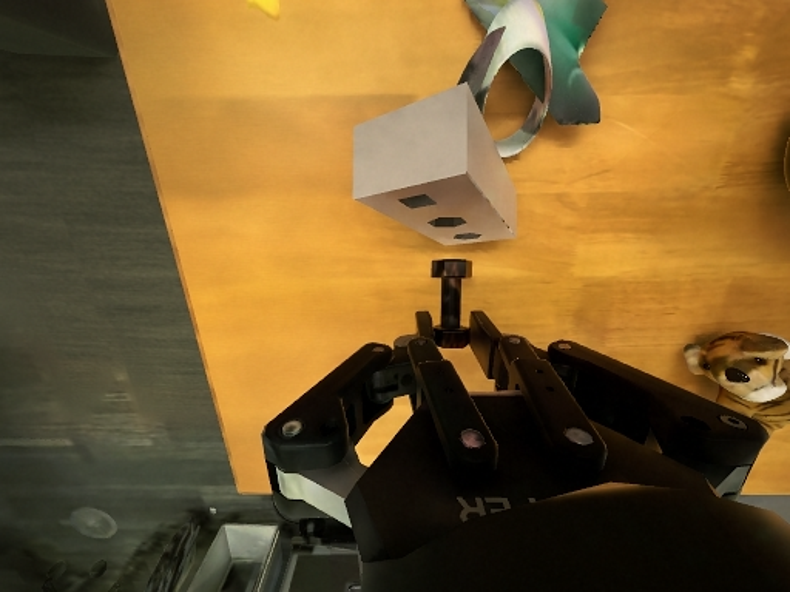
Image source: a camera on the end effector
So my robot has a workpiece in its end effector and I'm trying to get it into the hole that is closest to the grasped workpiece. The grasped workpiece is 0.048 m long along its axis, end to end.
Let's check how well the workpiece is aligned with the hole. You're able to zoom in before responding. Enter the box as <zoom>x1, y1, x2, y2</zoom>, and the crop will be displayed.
<zoom>340, 140, 580, 380</zoom>
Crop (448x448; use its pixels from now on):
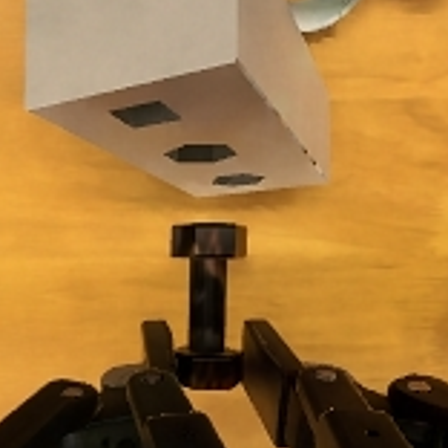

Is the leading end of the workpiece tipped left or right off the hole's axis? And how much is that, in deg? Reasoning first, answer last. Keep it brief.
Leading end at (209, 223)
30 mm back along its center line: (206, 323)
If it were straight, that would be at (209, 324)
The difference has a component of 2.5 px left
At about 3.39 px/mm, that's 2.5 / 3.39 = 0.7 mm
Its tail end leans asin(0.7 / 30) = 1° that way, so its leading end points right
Answer: 1° right

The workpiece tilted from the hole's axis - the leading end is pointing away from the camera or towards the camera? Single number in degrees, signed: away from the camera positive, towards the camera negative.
-6

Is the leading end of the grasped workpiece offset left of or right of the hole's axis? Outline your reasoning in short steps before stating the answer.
Leading end at (209, 223), hole at (200, 154)
Gap along the axis ≈ 22.9 mm
Pushed straight in, it lands at (209, 147)
Its miss has a component of 8.8 px right
Scale that way ≈ 3.31 px/mm
Offset = 8.8 / 3.31 = 2.7 mm
Answer: right

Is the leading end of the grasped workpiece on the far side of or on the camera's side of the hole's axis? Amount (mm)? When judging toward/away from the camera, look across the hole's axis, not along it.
Can't tell exactly from this view: probably between 11.0 mm to the camera's side and 3.0 mm to the far side. A closer look or another angle would help.

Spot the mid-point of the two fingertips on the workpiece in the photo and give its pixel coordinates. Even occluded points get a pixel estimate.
(202, 349)

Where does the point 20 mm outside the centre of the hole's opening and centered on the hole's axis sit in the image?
(200, 217)

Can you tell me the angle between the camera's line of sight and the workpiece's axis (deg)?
87
